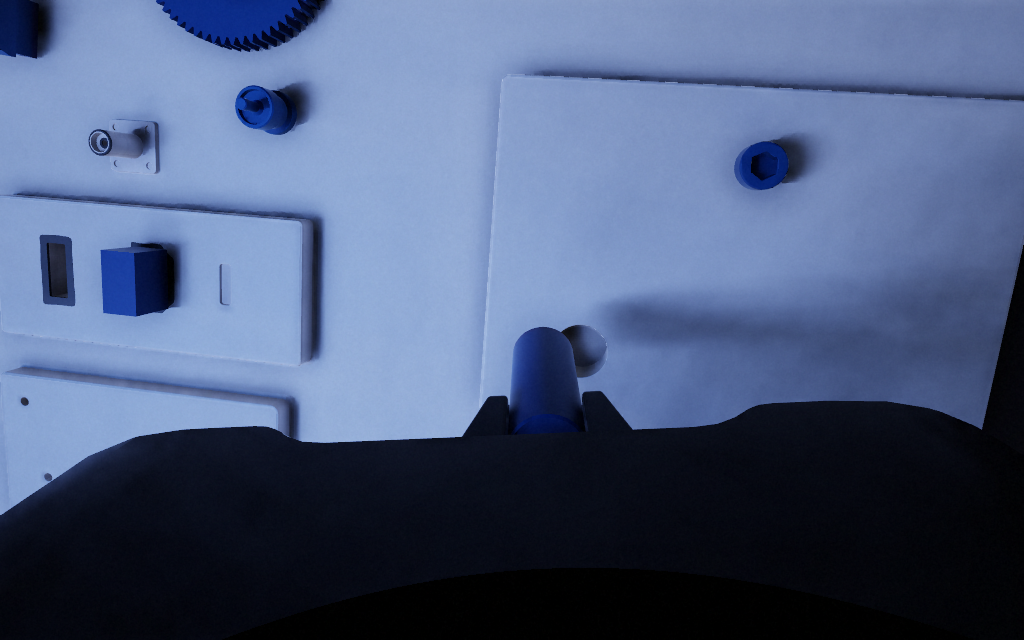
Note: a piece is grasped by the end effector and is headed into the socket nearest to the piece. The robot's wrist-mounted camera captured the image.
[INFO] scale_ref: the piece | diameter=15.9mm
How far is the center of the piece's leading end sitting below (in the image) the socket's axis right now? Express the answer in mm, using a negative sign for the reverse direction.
-6.2
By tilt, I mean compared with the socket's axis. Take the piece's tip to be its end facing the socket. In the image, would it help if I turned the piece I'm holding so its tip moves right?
Yes
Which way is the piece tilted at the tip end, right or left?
Left
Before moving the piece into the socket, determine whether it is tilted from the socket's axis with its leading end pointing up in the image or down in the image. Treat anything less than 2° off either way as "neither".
Up
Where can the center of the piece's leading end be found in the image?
(542,354)
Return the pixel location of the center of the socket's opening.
(580,351)
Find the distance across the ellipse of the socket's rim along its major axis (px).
54
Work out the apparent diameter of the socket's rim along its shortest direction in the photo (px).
52
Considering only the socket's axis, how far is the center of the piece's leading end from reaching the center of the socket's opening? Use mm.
Unclear when looking along the axis: probably 19 to 40 mm. A look from the side would help.
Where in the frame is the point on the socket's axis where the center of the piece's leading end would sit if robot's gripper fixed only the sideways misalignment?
(575,378)
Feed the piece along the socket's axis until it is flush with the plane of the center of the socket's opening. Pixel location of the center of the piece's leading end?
(552,331)
